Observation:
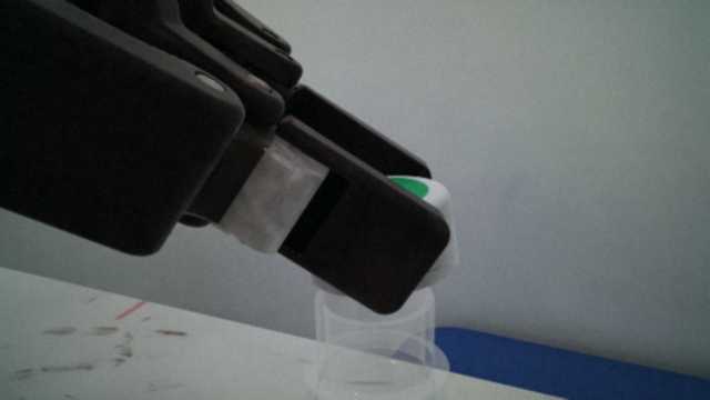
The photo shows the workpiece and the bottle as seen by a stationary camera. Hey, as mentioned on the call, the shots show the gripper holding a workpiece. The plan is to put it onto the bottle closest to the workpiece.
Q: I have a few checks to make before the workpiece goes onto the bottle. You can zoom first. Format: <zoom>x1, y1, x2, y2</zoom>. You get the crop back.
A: <zoom>180, 140, 440, 400</zoom>
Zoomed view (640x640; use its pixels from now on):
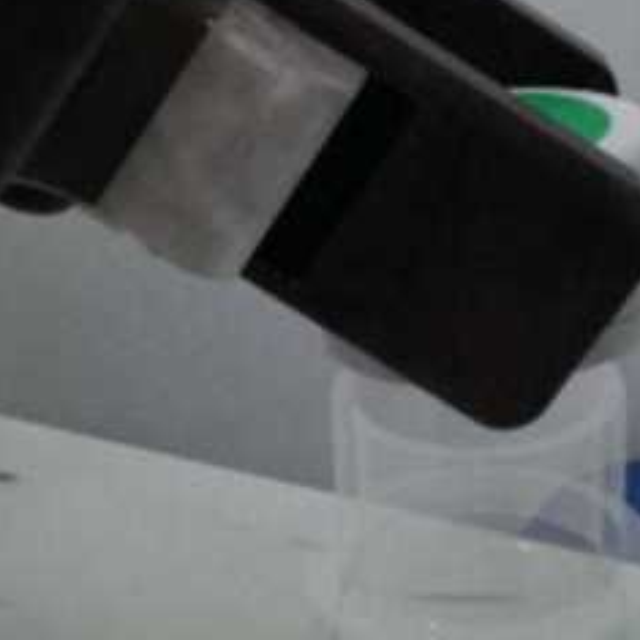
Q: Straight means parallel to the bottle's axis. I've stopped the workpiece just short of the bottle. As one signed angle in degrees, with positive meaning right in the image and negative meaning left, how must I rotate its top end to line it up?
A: 6°
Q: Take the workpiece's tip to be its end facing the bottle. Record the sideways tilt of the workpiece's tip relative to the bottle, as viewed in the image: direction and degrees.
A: Right, 6°
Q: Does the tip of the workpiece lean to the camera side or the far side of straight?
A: It leans to the camera side, by 2°.
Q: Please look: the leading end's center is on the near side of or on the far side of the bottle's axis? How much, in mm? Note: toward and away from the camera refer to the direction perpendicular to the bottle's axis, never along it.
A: 6.2 mm to the far side
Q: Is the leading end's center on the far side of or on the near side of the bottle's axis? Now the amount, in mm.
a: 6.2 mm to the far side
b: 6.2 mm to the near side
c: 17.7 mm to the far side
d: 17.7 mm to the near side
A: a
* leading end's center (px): (500, 310)
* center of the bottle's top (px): (478, 384)
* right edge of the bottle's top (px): (627, 383)
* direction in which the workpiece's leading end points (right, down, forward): [0.12, 0.95, 0.29]
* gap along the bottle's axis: 4.2 mm
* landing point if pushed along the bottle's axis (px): (500, 353)
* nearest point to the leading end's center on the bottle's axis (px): (477, 341)
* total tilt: 6°
